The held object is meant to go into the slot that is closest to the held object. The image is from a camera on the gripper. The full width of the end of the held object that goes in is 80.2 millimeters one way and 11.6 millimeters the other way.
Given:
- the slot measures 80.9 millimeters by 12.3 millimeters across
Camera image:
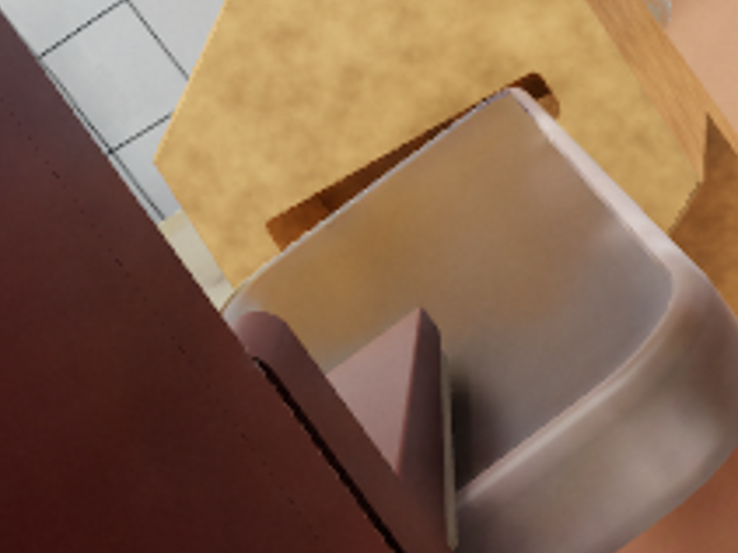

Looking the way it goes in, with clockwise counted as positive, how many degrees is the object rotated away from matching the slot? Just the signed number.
-4

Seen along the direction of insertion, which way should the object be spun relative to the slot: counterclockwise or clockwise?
It should be spun clockwise.

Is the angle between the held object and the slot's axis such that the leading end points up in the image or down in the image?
down

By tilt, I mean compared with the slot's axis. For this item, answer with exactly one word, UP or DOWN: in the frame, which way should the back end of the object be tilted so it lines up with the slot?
DOWN

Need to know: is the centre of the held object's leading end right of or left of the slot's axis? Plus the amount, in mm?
left, 0.4 mm

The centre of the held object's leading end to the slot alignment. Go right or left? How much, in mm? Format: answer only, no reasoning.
right, 0.4 mm

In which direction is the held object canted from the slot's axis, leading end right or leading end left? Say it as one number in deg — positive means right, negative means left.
-15

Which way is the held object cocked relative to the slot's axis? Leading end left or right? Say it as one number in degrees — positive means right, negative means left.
-15

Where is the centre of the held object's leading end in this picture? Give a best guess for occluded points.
(383, 206)

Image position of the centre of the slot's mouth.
(407, 171)

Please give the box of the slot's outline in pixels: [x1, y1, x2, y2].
[262, 68, 567, 265]

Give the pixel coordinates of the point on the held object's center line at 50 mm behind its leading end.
(381, 268)

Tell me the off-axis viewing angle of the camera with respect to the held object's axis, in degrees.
12 degrees

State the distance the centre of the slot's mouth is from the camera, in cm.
28.2 cm

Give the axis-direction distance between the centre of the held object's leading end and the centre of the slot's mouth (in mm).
19.7 mm

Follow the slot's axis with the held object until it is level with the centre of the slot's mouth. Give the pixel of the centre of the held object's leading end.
(405, 173)
